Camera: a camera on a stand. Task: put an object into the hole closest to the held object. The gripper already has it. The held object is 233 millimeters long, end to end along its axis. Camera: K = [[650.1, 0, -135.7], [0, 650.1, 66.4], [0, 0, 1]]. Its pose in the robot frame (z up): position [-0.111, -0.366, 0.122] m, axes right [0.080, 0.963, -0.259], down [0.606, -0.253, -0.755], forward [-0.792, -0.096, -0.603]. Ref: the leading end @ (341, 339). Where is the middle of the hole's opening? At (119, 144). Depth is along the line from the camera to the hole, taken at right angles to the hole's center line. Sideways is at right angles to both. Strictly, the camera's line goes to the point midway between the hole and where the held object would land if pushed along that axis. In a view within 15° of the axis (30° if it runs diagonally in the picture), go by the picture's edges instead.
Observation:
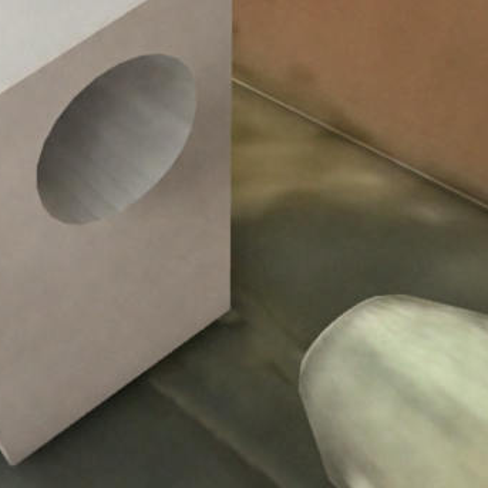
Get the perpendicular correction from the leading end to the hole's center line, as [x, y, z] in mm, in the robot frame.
[0.3, -0.8, 3.4]
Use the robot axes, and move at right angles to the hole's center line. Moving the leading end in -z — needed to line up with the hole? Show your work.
Move down in the image ≈ -0.9 mm, along [0.30, -0.81, -0.50]
Move away from the camera ≈ -3.4 mm, along [-0.17, 0.47, -0.86]
z: -0.9 × -0.5 + -3.4 × -0.86 = 3.4 mm
=> no
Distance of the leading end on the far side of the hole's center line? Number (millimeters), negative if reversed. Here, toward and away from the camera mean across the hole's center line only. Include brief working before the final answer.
Leading end at (341, 339), hole at (119, 144)
Gap along the axis ≈ 26.0 mm
Pushed straight in, it lands at (125, 160)
Its miss has a component of 15.7 px away from the camera
Scale that way ≈ 4.69 px/mm
Offset = 15.7 / 4.69 = 3.3 mm
=> +3.3
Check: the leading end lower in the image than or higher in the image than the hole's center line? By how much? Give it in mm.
lower, 0.9 mm
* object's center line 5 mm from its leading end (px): (400, 390)
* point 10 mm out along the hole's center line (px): (188, 201)
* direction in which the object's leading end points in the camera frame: [-0.39, -0.50, 0.77]
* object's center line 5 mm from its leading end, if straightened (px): (401, 388)
